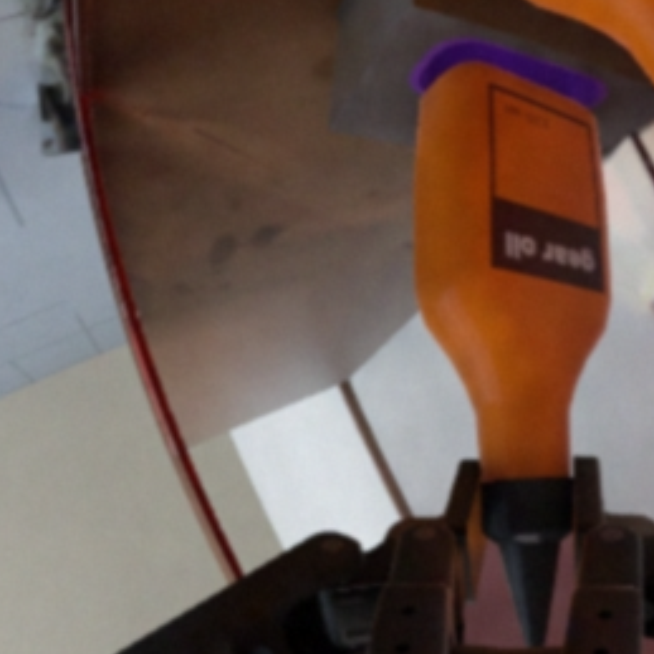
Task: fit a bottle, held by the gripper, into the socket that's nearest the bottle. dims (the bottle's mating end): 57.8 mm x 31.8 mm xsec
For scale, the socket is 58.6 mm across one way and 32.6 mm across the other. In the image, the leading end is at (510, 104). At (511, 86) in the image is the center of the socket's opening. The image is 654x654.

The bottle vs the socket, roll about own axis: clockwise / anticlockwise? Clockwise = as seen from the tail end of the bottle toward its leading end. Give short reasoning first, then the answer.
Across its leading end, its midline runs from (437, 76) to (573, 130)
Matched to the socket, that would run from (434, 80) to (577, 127)
So it's rolled about 4° clockwise
Answer: Clockwise

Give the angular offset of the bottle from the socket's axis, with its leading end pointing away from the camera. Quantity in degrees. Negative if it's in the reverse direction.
6
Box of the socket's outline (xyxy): [418, 42, 598, 122]
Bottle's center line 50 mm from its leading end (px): (515, 244)
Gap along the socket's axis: 6.8 mm
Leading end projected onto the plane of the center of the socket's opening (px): (509, 86)
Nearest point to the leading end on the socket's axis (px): (511, 103)
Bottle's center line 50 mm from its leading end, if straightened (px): (516, 250)
